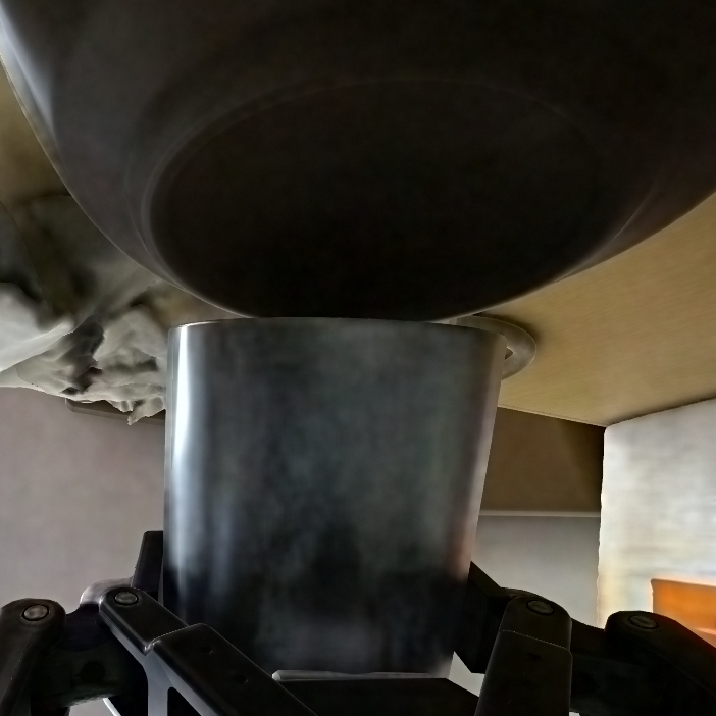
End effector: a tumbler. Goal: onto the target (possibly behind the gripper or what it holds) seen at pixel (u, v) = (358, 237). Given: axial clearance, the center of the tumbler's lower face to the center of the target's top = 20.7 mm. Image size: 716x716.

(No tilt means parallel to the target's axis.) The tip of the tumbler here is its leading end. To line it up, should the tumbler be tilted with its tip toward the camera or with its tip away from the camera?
Tilt it 15° with its tip away from the camera.
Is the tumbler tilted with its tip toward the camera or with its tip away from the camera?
It's tilted 15° with its tip toward the camera.
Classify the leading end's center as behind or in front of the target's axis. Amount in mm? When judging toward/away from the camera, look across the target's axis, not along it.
Behind, 9.8 mm
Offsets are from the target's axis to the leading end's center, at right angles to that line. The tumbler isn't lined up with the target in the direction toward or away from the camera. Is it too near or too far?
Too far
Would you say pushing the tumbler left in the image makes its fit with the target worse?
Yes
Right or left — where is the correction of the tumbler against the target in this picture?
Right
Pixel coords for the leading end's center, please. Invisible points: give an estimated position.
[326, 337]
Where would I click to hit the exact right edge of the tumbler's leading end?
[500, 342]
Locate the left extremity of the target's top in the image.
[171, 244]
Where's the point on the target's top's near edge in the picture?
[378, 67]
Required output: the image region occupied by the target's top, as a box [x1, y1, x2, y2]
[165, 72, 600, 316]
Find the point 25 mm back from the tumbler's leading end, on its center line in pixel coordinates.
[317, 435]
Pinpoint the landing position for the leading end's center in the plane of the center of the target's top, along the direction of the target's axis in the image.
[332, 259]
